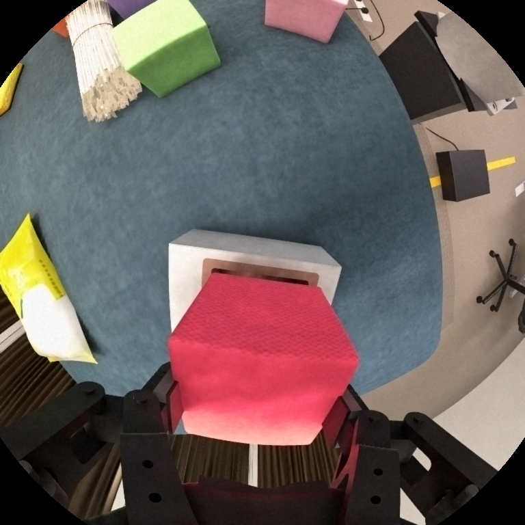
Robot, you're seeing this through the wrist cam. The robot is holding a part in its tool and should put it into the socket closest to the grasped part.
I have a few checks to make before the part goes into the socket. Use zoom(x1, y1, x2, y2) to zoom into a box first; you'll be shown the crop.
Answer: zoom(150, 220, 440, 510)
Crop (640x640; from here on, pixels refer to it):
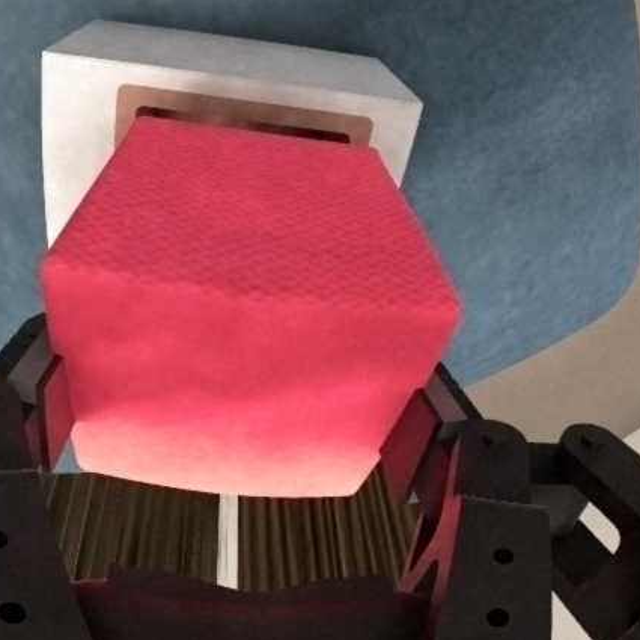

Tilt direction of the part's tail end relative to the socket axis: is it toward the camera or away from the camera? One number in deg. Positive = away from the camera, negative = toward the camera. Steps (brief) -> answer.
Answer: Leading end at (242, 233)
50 mm back along its center line: (238, 353)
If it were straight, that would be at (242, 356)
The difference has a component of 2.4 px toward the camera
At about 2.76 px/mm, that's 2.4 / 2.76 = 0.9 mm
Its tail end leans asin(0.9 / 50) = 1° that way, so its leading end points away from the camera
Final answer: -1

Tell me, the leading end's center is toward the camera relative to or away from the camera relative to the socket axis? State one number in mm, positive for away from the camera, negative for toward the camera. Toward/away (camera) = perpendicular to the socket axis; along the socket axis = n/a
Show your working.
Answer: Leading end at (242, 233), socket at (231, 214)
Gap along the axis ≈ 20.0 mm
Pushed straight in, it lands at (243, 200)
Its miss has a component of 14.2 px toward the camera
Scale that way ≈ 2.42 px/mm
Offset = 14.2 / 2.42 = 5.9 mm
Final answer: -5.9

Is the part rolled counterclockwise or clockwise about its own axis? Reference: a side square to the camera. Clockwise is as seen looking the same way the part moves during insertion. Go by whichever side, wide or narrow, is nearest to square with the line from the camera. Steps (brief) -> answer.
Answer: Across its leading end, its midline runs from (132, 216) to (350, 244)
Square to the camera, that would run from (132, 226) to (353, 234)
So it's rolled about 6° clockwise
Final answer: clockwise

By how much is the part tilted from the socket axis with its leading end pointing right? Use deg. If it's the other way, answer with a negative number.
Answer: 1

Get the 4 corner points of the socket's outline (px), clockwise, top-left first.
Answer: (135, 104), (352, 133), (309, 297), (128, 276)

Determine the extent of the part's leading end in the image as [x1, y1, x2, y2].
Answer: [130, 112, 378, 321]

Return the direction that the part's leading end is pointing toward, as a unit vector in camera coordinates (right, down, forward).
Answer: [0.01, -0.30, 0.95]
